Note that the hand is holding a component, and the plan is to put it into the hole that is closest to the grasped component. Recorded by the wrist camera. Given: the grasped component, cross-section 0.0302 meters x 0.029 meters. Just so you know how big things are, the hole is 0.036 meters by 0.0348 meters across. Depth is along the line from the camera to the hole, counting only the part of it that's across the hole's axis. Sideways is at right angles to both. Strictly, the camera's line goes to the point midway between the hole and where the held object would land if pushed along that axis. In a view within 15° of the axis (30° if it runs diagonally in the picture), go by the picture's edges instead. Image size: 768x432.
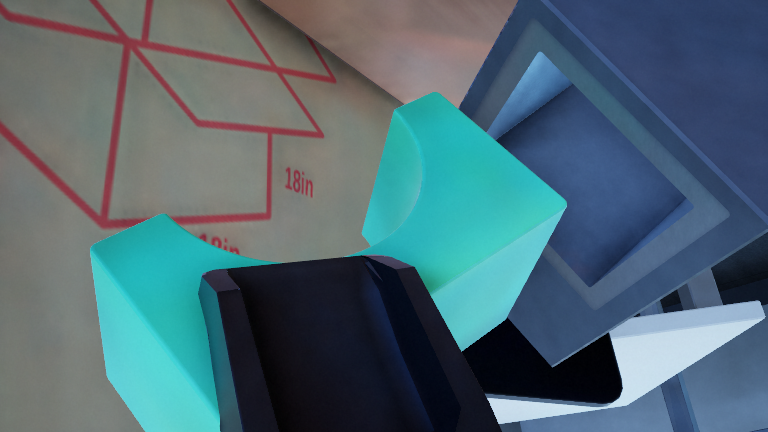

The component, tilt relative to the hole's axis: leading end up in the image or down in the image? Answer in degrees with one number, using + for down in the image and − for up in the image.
5
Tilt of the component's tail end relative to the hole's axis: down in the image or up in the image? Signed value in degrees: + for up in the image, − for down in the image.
5
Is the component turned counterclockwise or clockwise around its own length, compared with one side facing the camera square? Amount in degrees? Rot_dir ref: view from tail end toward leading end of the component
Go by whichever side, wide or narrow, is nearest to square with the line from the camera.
Counterclockwise, 26 degrees
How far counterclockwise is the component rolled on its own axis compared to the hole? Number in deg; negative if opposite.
13
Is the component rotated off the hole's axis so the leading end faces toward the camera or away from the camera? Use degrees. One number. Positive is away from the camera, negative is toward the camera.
8
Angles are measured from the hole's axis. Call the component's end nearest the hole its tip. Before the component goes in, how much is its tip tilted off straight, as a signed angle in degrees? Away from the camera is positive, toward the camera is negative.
+8°
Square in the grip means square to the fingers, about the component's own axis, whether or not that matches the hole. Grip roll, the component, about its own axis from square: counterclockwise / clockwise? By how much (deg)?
Counterclockwise, 8 degrees
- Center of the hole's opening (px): [566, 179]
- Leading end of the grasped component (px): [473, 208]
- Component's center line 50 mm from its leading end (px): [221, 356]
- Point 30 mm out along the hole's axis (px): [450, 273]
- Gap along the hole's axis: 19.0 mm
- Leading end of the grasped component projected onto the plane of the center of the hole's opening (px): [546, 152]
